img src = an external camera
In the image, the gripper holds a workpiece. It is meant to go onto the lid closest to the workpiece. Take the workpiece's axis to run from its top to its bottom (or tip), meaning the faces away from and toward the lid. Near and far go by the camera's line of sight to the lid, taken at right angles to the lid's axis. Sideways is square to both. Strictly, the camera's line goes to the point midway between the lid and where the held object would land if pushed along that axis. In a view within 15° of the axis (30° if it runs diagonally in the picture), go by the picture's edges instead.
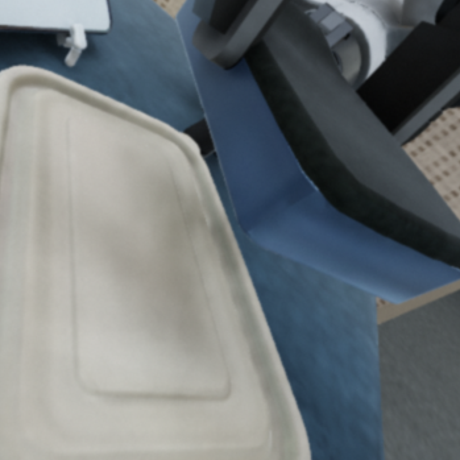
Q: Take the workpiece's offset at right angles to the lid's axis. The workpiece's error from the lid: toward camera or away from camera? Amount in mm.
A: Away from camera, 10.9 mm.
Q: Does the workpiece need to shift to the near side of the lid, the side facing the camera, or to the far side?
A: near
